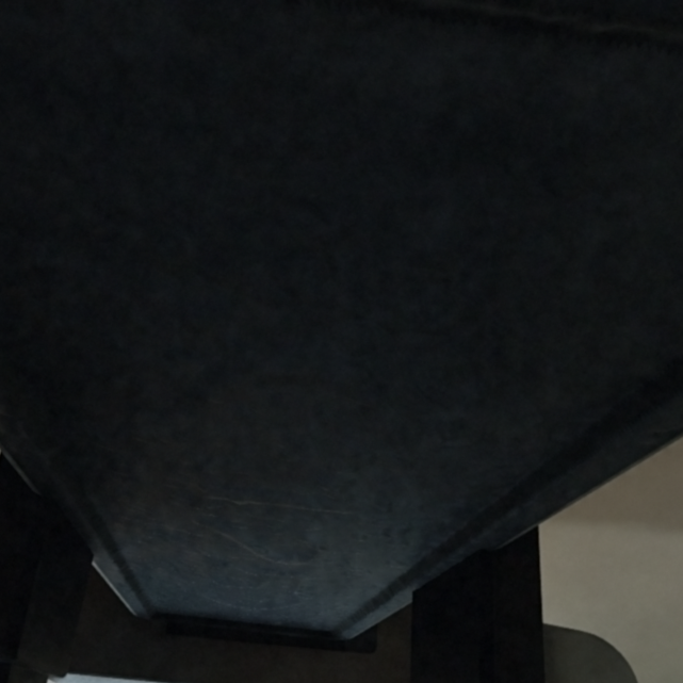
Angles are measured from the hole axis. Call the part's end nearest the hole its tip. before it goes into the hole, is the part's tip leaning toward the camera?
no
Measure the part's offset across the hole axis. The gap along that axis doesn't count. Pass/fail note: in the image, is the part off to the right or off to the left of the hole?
Off to the left
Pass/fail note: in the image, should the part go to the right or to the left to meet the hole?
To the right
